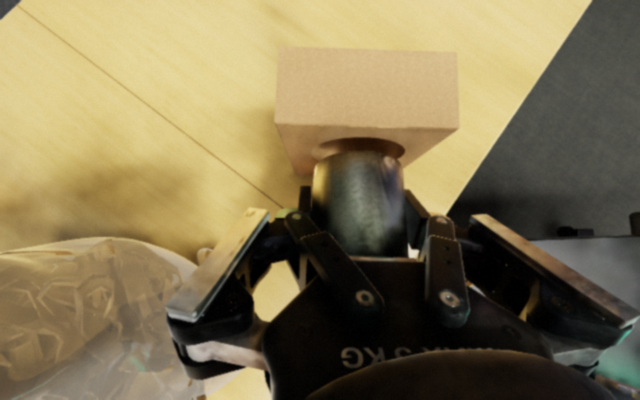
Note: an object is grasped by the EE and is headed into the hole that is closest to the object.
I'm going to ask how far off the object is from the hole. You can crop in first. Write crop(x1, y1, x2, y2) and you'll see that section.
crop(290, 90, 480, 280)
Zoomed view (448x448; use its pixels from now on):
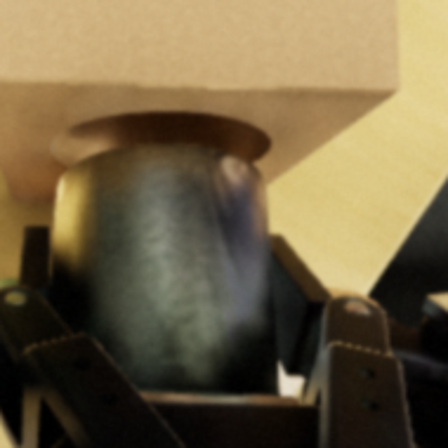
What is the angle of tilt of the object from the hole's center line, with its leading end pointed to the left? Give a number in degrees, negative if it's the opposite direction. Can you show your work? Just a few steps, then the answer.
Leading end at (159, 183)
50 mm back along its center line: (157, 364)
If it were straight, that would be at (156, 364)
The difference has a component of 0.6 px to the right
At about 3.82 px/mm, that's 0.6 / 3.82 = 0.2 mm
Its back end leans asin(0.2 / 50) = 0° that way
Final answer: 0
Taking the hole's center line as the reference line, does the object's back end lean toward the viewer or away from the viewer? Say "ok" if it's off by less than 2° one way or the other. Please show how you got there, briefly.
If it were straight, the object would be seen about 76° from end-on
It's seen about 69° from end-on
Its back end leans 76 - 69 = 7° toward the viewer, so its leading end points away from the viewer
Final answer: Toward
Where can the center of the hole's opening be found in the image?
(157, 151)
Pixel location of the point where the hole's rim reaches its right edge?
(271, 150)
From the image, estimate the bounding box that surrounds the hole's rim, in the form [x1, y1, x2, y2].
[50, 111, 270, 179]
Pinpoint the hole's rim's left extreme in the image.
(50, 153)
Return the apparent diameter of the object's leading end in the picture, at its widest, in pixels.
202 px
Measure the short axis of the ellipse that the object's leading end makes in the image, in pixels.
75 px
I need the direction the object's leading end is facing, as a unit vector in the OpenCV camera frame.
[0.05, -0.97, 0.24]
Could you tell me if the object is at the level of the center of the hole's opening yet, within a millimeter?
No
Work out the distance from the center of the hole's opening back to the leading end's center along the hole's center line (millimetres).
8.1 mm
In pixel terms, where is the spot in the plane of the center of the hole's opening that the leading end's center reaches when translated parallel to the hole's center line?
(159, 155)
